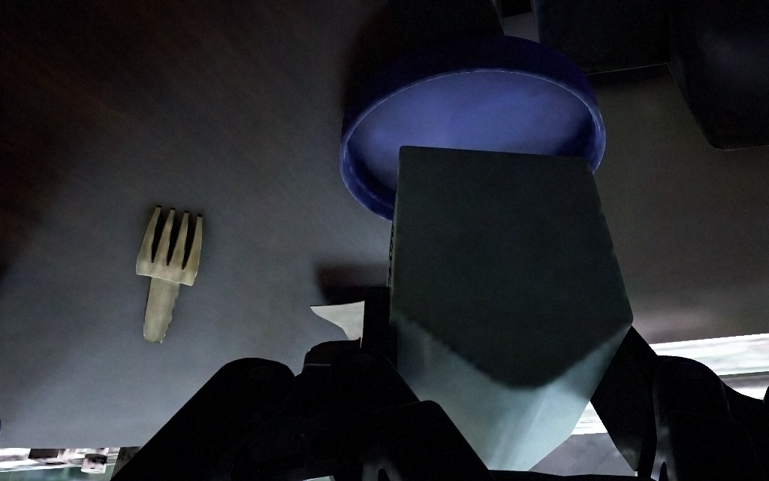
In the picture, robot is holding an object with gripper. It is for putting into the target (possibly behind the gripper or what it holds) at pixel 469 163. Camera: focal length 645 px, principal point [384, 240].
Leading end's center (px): [478, 217]
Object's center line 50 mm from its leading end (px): [492, 362]
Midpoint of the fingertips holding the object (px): [481, 319]
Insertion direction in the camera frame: [0.00, -0.85, 0.53]
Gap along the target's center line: 39 mm
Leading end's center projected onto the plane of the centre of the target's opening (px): [469, 118]
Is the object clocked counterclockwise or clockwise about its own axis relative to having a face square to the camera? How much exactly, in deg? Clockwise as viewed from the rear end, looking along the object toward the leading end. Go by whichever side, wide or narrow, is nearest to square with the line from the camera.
Clockwise, 13°
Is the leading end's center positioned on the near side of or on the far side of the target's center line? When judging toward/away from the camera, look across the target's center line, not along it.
Near side
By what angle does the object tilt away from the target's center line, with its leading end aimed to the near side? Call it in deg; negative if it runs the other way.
-13
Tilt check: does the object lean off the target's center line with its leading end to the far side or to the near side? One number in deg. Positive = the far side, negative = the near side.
13
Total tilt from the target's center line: 13°
